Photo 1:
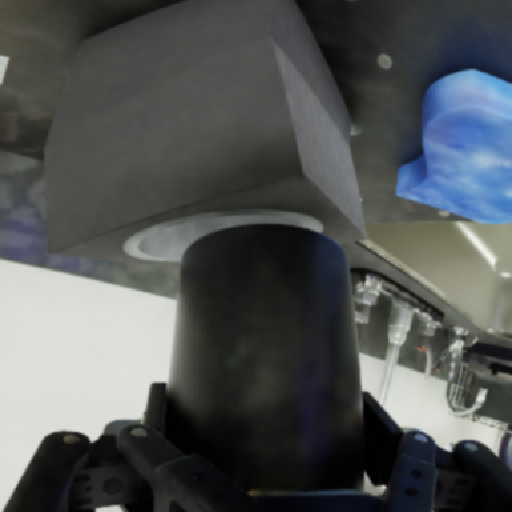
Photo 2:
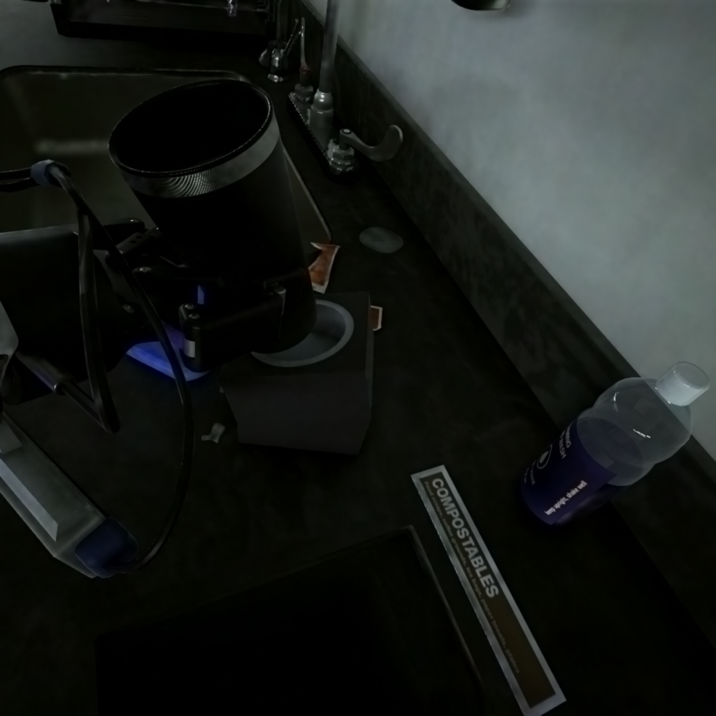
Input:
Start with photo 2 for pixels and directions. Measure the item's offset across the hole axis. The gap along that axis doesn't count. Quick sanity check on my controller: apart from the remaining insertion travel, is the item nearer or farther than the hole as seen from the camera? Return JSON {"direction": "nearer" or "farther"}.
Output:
{"direction": "farther"}

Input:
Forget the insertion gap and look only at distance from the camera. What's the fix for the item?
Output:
Move it toward the camera.

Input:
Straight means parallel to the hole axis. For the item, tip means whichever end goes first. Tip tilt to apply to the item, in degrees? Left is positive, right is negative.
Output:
+5°

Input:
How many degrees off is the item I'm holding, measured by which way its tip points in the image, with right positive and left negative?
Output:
5°

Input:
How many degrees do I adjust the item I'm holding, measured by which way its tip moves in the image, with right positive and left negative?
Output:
-5°

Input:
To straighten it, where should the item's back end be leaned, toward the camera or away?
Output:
It should be leaned away from the camera.

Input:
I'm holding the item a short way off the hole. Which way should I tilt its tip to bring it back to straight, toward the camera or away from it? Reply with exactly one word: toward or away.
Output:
toward

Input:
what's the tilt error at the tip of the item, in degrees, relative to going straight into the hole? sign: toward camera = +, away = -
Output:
-14°

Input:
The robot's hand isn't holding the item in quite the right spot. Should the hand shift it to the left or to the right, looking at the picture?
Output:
It should shift it to the right.

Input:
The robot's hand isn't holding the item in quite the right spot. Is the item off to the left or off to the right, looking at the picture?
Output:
It's off to the left.
